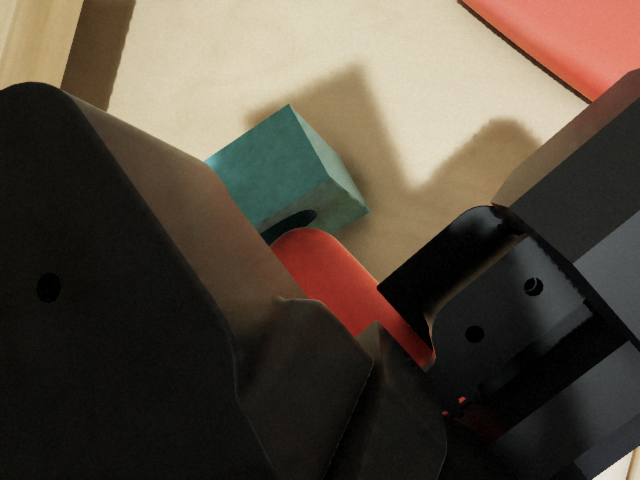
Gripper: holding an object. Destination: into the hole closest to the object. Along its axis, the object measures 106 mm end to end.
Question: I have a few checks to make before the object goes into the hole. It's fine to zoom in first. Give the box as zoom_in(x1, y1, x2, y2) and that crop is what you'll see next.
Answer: zoom_in(170, 140, 390, 360)
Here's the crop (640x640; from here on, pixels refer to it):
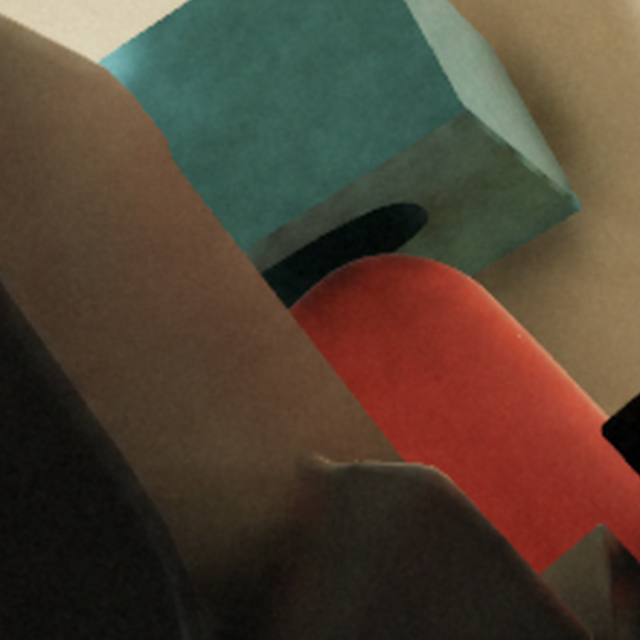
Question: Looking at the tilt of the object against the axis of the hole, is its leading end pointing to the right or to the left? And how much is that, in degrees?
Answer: Left, 9°
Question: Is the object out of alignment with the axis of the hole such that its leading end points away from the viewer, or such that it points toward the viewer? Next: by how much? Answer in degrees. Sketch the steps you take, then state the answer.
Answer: If it were straight, the object would be seen about 74° from end-on
It's seen about 67° from end-on
Its back end leans 74 - 67 = 7° toward the viewer, so its leading end points away from the viewer
Answer: Away, 7°
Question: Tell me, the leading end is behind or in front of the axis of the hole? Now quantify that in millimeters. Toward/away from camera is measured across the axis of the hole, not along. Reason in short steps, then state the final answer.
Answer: Leading end at (321, 296), hole at (304, 278)
Gap along the axis ≈ 2.6 mm
Pushed straight in, it lands at (313, 279)
Its miss has a component of 4.4 px away from the viewer
Scale that way ≈ 2.27 px/mm
Offset = 4.4 / 2.27 = 1.9 mm
Answer: Behind, 1.9 mm
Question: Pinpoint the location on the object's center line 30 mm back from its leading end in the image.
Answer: (456, 475)
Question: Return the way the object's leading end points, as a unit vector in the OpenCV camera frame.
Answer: [-0.58, -0.73, 0.35]
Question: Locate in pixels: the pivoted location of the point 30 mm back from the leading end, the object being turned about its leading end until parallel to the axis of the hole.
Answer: (426, 501)
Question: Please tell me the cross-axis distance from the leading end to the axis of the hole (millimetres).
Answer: 2.2 mm
